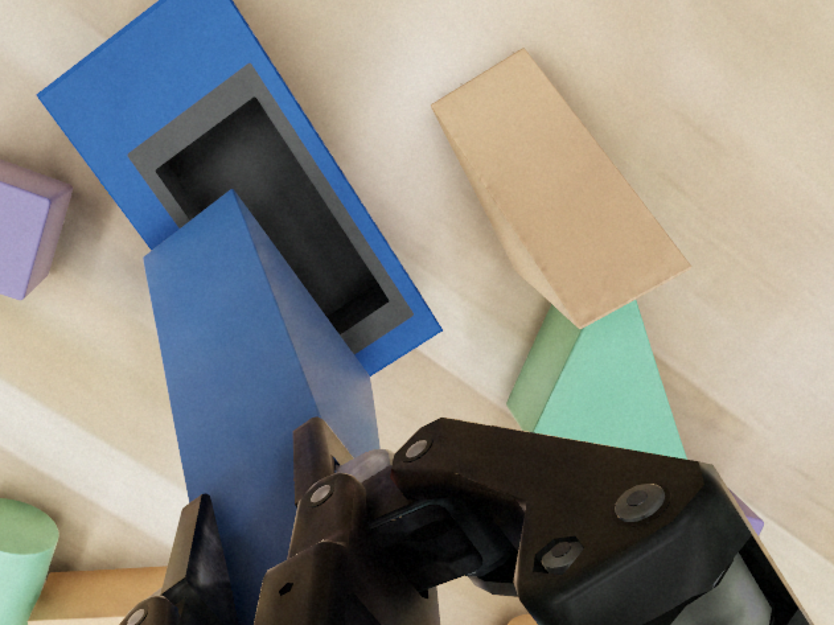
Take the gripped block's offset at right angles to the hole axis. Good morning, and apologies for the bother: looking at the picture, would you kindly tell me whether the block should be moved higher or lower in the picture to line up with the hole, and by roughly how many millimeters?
Higher, by 24.6 mm

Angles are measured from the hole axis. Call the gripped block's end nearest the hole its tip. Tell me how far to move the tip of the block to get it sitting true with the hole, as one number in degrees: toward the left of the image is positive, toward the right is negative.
3°

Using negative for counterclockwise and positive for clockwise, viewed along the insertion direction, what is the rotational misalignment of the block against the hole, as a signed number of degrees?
-2°

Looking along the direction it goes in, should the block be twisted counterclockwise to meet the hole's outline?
No.

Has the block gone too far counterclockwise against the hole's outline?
Yes

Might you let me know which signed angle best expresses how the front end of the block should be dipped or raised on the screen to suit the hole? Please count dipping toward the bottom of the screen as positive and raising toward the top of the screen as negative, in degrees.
-2°

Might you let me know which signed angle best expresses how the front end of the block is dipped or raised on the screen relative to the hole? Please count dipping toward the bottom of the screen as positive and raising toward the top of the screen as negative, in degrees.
+2°

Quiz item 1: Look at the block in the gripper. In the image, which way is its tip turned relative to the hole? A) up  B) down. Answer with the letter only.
B

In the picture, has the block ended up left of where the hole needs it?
Yes
